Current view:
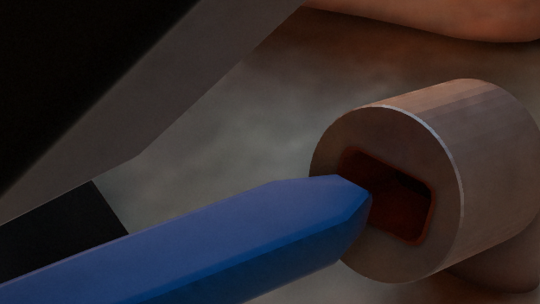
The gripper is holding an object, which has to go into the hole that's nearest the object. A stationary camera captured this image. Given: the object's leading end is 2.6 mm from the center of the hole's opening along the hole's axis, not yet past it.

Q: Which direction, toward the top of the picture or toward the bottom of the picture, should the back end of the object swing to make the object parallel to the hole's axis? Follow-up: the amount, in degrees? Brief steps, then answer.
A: Leading end at (349, 203)
50 mm back along its center line: (154, 282)
If it were straight, that would be at (153, 275)
The difference has a component of 6.5 px toward the bottom of the picture
At about 7.1 px/mm, that's 6.5 / 7.1 = 0.9 mm
Its back end leans asin(0.9 / 50) = 1° that way, so its leading end points toward the top of the picture
=> 1° up

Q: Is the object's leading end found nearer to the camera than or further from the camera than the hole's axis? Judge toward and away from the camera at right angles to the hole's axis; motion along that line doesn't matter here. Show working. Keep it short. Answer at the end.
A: Leading end at (349, 203), hole at (382, 195)
Gap along the axis ≈ 2.6 mm
Pushed straight in, it lands at (358, 200)
Its miss has a component of 24.8 px further from the camera
Scale that way ≈ 4.96 px/mm
Offset = 24.8 / 4.96 = 5.0 mm
=> Further
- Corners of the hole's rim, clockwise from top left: (347, 144), (435, 188), (417, 247), (331, 202)
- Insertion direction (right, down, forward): [0.53, -0.16, 0.83]
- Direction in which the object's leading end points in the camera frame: [0.53, -0.18, 0.83]
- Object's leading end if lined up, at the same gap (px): (374, 198)
